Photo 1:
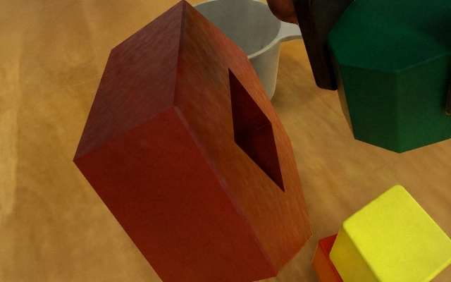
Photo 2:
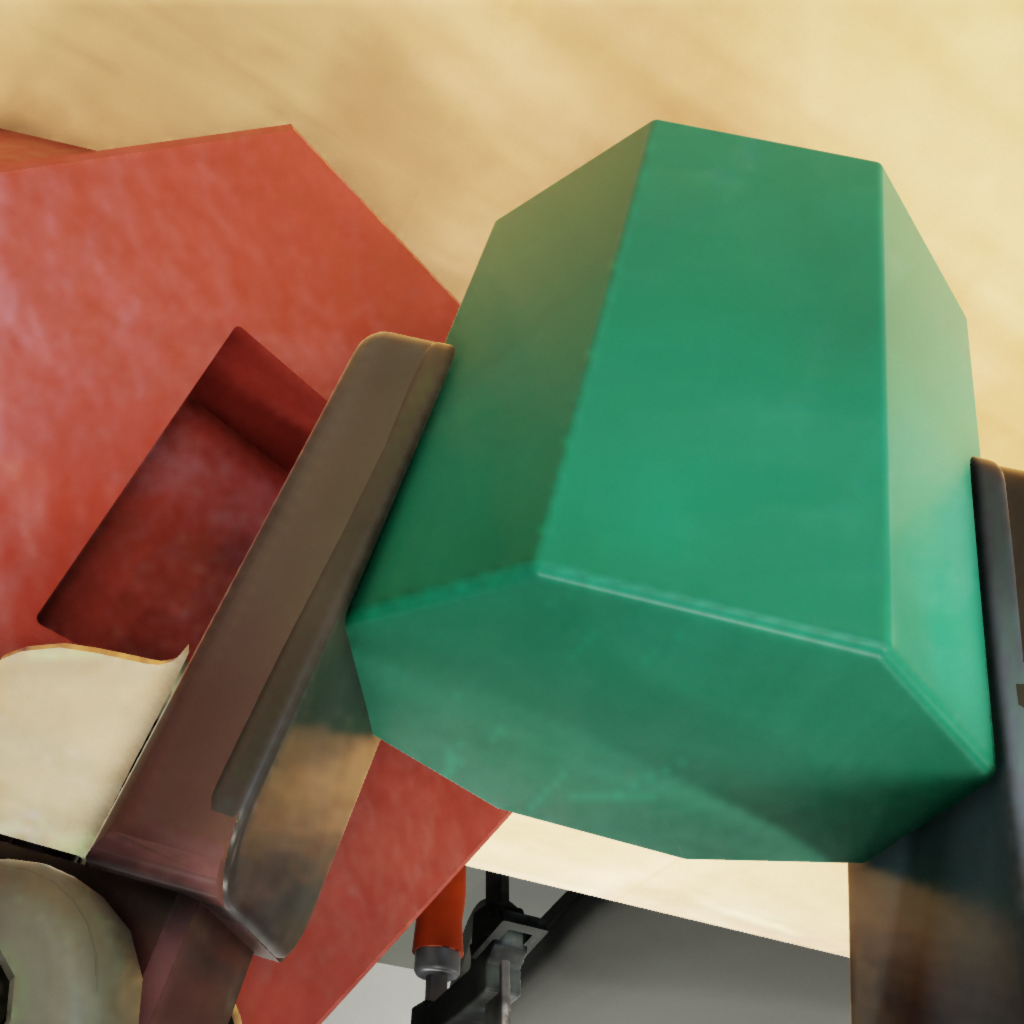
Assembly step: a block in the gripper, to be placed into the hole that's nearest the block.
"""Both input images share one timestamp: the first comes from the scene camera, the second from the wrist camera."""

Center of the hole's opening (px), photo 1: [256, 130]
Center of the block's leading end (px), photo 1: [340, 91]
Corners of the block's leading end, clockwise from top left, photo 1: [322, 31], [340, 66], [356, 143], [340, 108]
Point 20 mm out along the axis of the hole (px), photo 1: [304, 109]
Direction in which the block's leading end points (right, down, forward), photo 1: [-0.90, 0.32, 0.29]
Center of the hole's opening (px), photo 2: [288, 556]
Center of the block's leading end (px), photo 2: [490, 562]
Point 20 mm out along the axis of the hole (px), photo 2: [393, 538]
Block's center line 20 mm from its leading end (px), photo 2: [688, 507]
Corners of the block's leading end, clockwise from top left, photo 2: [477, 345], [592, 462], [506, 816], [335, 716]
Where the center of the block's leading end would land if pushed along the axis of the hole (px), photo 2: [289, 587]
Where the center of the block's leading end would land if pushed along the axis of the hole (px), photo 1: [253, 129]

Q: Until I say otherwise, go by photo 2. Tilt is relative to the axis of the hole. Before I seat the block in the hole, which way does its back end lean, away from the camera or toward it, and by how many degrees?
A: Away from the camera, by 4 degrees.

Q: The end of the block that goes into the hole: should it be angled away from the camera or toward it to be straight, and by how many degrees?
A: Away from the camera, 4°

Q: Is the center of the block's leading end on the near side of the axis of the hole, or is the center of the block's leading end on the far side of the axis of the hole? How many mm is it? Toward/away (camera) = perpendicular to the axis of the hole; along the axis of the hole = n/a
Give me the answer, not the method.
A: 0.5 mm to the near side

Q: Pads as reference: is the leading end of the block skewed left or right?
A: Left

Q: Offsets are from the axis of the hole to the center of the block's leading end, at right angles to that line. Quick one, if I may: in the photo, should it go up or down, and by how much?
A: Up, 3.5 mm

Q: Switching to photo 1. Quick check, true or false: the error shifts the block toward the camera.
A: True

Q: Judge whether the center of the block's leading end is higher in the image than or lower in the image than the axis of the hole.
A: Higher
